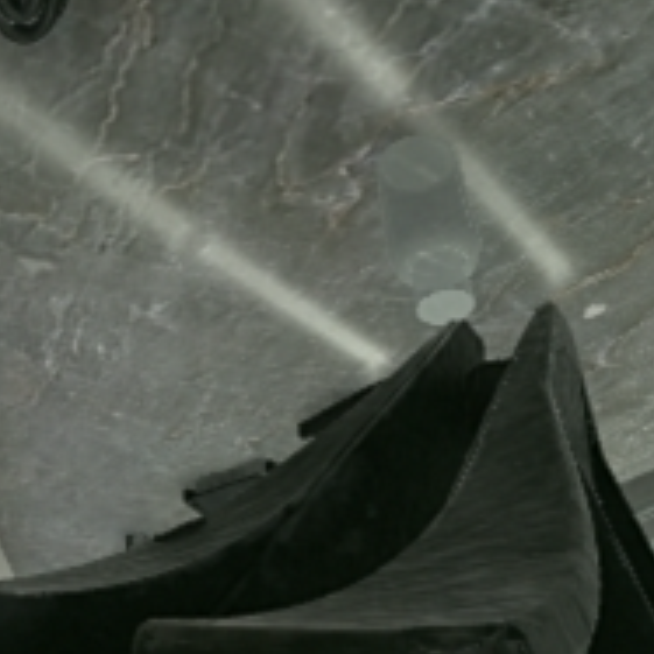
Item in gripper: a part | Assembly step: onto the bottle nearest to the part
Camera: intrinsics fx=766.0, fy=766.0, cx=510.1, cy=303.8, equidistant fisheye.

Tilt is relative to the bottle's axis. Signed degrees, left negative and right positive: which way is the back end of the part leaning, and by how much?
-10°

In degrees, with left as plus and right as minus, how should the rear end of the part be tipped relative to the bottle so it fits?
-10°

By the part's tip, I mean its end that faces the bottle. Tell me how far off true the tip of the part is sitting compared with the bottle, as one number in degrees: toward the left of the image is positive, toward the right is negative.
-10°

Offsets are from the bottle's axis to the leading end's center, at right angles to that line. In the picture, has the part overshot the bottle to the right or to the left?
It has overshot to the right.

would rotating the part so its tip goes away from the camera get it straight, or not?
yes
